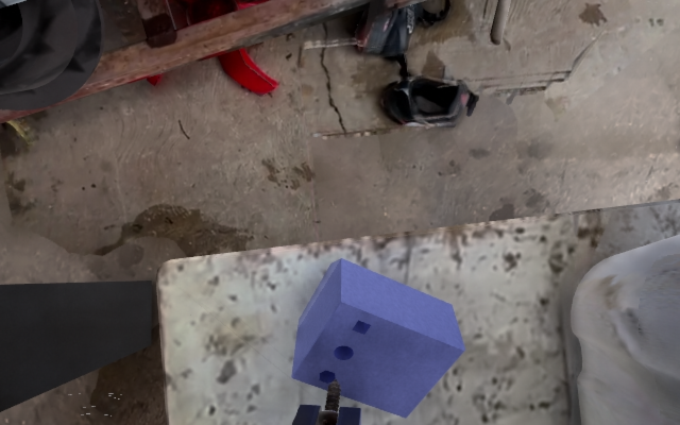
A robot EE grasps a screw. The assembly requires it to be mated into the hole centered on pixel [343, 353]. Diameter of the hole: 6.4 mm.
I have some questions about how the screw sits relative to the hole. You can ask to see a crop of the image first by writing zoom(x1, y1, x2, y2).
zoom(280, 305, 400, 425)
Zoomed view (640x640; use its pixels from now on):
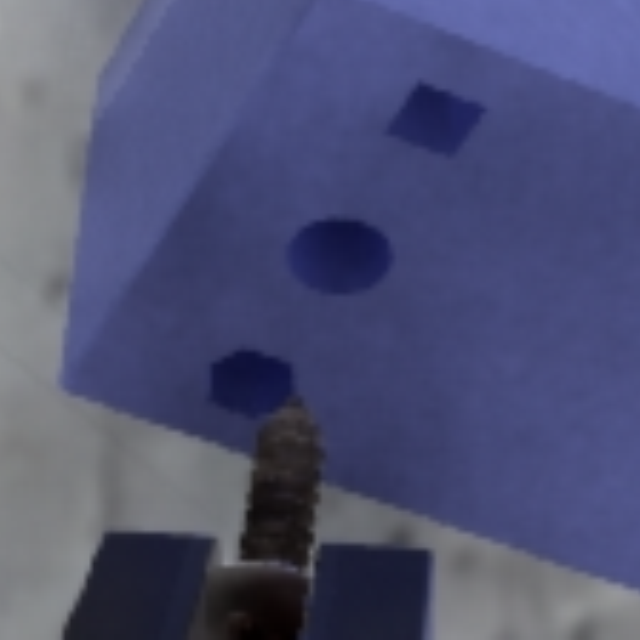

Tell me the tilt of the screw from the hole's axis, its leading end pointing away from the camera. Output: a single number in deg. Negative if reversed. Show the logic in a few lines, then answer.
Leading end at (295, 401)
10 mm back along its center line: (274, 544)
If it were straight, that would be at (292, 536)
The difference has a component of 9.1 px away from the camera
At about 11.43 px/mm, that's 9.1 / 11.43 = 0.8 mm
Its rear end leans asin(0.8 / 10) = 5° that way, so its leading end points towards the camera
Answer: -5

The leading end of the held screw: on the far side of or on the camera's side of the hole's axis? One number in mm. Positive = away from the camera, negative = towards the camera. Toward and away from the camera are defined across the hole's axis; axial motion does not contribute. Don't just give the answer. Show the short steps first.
Leading end at (295, 401), hole at (339, 256)
Gap along the axis ≈ 3.1 mm
Pushed straight in, it lands at (296, 362)
Its miss has a component of 106.5 px away from the camera
Scale that way ≈ 11.5 px/mm
Offset = 106.5 / 11.5 = 9.3 mm
Answer: +9.3

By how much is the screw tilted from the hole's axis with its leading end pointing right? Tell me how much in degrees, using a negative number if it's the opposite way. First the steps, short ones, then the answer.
Leading end at (295, 401)
10 mm back along its center line: (274, 544)
If it were straight, that would be at (292, 536)
The difference has a component of 18.3 px left
At about 17.13 px/mm, that's 18.3 / 17.13 = 1.1 mm
Its rear end leans asin(1.1 / 10) = 6° that way, so its leading end points right
Answer: +6
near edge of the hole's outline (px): (340, 217)
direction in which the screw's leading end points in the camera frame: [0.12, -0.55, 0.83]
